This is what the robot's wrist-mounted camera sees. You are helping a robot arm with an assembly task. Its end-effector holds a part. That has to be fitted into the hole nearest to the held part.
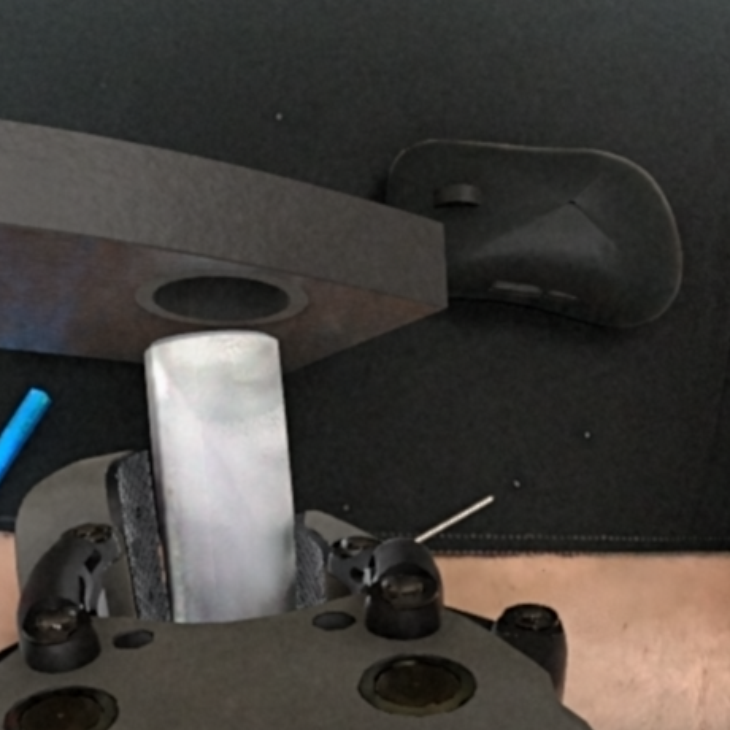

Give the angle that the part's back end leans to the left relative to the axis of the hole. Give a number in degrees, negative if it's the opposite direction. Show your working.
Leading end at (209, 338)
50 mm back along its center line: (228, 555)
If it were straight, that would be at (203, 557)
The difference has a component of 25.8 px to the right
At about 4.44 px/mm, that's 25.8 / 4.44 = 5.8 mm
Its back end leans asin(5.8 / 50) = 7° that way, so its leading end points to the left
Final answer: -7
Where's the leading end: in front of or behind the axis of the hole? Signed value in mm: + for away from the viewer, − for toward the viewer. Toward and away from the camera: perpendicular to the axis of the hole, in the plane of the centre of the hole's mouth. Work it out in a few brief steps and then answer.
Leading end at (209, 338), hole at (221, 300)
Gap along the axis ≈ 8.7 mm
Pushed straight in, it lands at (211, 302)
Its miss has a component of 2.5 px away from the viewer
Scale that way ≈ 1.39 px/mm
Offset = 2.5 / 1.39 = 1.8 mm
Final answer: 1.8
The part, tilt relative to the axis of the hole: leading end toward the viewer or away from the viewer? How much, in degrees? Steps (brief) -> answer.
If it were straight, the part would be seen about 74° from end-on
It's seen about 80° from end-on
Its back end leans 80 - 74 = 6° away from the viewer, so its leading end points toward the viewer
Final answer: toward, 6°
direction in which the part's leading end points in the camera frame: [-0.09, -1.00, -0.02]
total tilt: 9°
